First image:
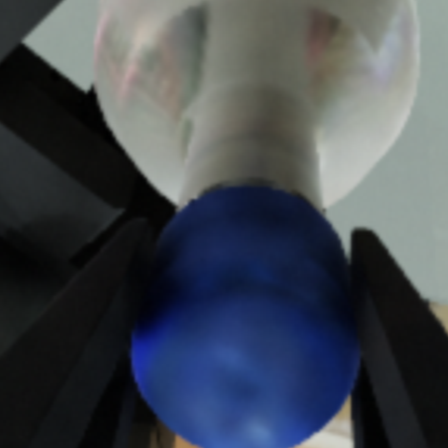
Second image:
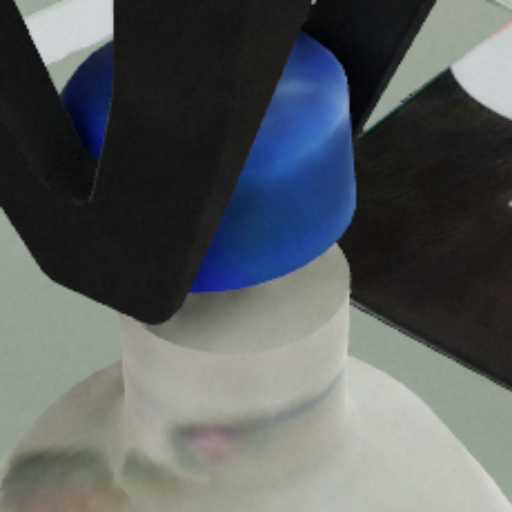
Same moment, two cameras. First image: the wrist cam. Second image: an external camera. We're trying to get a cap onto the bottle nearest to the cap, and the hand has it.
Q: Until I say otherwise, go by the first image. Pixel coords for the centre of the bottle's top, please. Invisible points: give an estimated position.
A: (249, 243)
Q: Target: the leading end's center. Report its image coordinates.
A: (249, 274)
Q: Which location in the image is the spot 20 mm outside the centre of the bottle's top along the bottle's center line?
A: (244, 369)
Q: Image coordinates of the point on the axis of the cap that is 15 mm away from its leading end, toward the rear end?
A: (244, 368)
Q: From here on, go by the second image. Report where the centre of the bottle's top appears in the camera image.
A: (234, 275)
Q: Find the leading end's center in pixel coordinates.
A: (216, 206)
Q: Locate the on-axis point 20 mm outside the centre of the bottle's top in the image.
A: (231, 115)
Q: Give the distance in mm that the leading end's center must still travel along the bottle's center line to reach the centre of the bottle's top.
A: 7.9 mm
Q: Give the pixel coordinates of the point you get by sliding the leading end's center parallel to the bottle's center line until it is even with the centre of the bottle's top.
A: (218, 266)
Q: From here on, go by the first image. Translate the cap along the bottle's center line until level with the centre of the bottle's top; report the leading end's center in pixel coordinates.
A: (251, 231)
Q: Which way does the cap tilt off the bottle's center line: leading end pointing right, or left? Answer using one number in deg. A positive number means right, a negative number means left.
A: +1
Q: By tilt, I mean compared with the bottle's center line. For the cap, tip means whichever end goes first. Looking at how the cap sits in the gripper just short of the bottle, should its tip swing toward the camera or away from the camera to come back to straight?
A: Its tip should swing 6° toward the camera.
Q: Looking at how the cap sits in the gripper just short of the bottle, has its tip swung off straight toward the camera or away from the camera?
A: Its tip has swung 6° away from the camera.
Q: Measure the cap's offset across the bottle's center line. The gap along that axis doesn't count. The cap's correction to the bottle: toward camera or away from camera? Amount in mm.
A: Away from camera, 2.2 mm.
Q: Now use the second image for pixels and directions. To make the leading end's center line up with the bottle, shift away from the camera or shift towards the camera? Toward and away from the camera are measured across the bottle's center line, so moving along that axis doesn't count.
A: Towards
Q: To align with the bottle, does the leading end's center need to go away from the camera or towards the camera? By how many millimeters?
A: Towards, 1.5 mm
